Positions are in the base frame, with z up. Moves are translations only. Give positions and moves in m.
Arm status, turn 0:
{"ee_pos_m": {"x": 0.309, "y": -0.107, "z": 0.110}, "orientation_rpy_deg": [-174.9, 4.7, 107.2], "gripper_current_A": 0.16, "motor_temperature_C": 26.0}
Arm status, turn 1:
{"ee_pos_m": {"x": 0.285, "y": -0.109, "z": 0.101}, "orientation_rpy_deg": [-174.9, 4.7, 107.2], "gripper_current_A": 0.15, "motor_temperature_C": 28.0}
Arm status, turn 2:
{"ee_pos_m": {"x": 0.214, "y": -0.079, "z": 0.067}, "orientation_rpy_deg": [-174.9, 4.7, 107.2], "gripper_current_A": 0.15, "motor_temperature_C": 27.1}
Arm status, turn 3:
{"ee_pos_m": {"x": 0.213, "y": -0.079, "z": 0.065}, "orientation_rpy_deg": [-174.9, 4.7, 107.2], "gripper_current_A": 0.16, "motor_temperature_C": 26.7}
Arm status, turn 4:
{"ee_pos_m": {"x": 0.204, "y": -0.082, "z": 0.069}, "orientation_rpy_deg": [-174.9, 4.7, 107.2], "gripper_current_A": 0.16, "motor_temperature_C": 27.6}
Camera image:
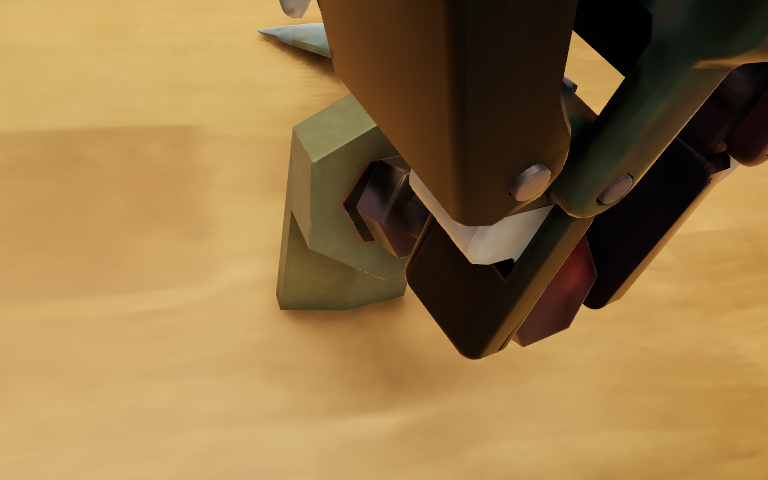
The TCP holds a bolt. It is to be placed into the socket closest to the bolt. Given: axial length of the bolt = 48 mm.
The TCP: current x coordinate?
0.204
